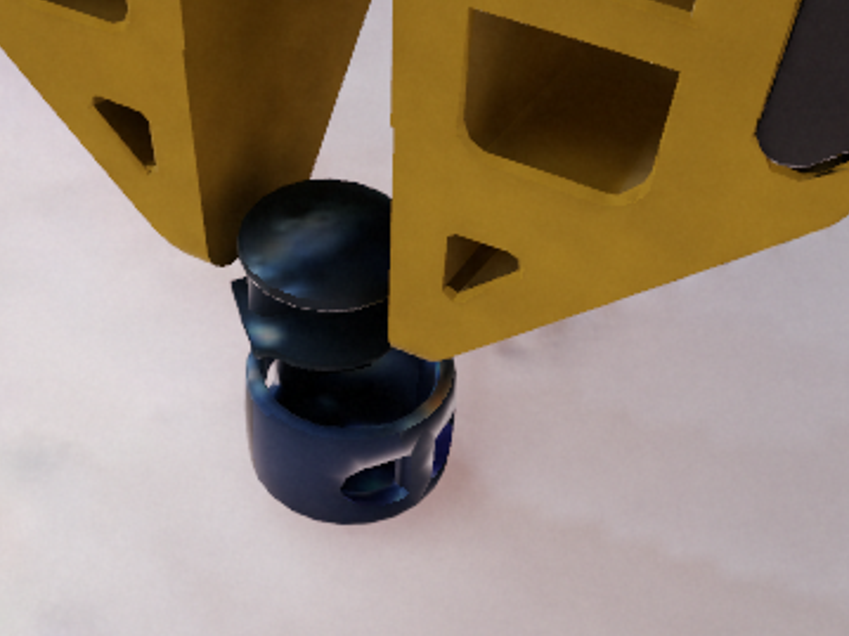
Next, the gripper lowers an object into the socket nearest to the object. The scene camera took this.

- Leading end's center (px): (325, 308)
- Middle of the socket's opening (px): (350, 362)
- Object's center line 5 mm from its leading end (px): (327, 259)
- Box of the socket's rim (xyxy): [264, 304, 437, 425]
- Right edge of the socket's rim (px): (438, 363)
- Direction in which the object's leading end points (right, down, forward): [-0.07, 0.72, 0.69]
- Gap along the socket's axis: 3 mm
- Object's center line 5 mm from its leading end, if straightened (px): (325, 256)
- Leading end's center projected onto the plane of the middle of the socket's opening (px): (325, 338)

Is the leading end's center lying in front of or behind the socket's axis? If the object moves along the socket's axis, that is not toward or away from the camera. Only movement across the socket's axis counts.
Behind

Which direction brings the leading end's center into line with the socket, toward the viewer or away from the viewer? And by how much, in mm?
Toward, 3 mm

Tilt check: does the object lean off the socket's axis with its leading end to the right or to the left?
Left

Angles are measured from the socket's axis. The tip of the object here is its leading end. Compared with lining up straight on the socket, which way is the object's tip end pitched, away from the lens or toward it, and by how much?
Away from the lens, 4°

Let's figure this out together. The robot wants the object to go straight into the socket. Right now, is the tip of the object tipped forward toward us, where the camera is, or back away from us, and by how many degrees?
Back away from us, 4 degrees.
